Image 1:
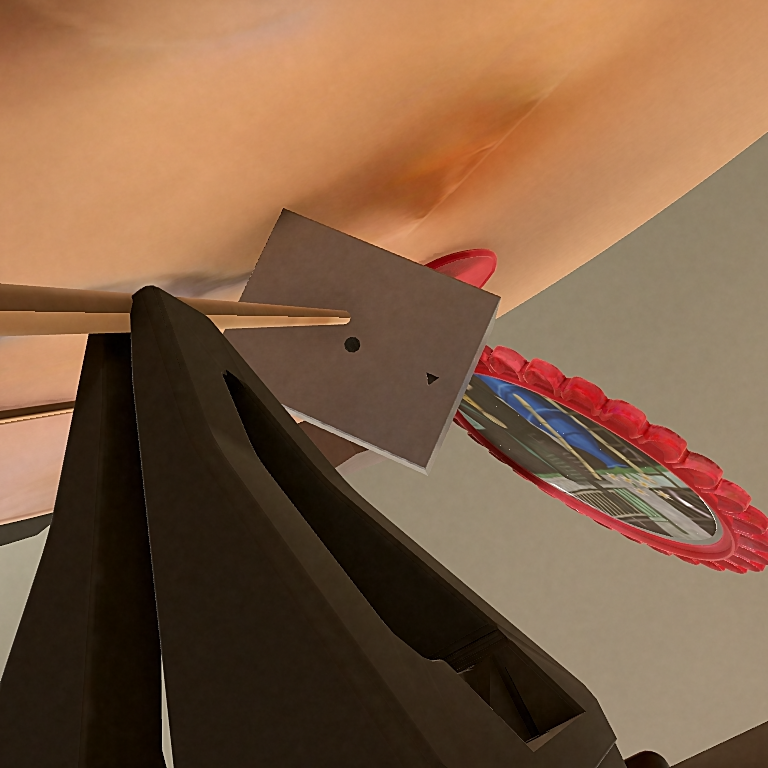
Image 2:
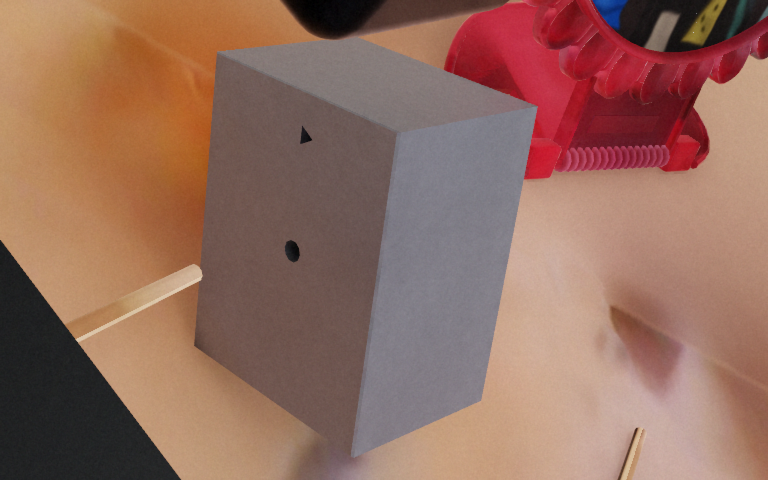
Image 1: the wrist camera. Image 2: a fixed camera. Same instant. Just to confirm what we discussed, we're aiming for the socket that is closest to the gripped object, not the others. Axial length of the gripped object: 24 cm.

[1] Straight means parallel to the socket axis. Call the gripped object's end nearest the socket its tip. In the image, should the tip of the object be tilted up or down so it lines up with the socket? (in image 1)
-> down

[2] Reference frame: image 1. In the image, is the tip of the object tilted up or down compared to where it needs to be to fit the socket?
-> up

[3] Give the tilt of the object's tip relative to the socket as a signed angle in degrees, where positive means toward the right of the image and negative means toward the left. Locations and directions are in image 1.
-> +6.1°

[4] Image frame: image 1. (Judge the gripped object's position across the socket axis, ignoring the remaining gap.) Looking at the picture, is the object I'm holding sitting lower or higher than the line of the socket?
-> higher

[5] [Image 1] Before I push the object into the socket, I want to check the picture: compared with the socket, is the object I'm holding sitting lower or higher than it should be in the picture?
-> higher

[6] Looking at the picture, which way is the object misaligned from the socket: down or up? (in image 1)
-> Up
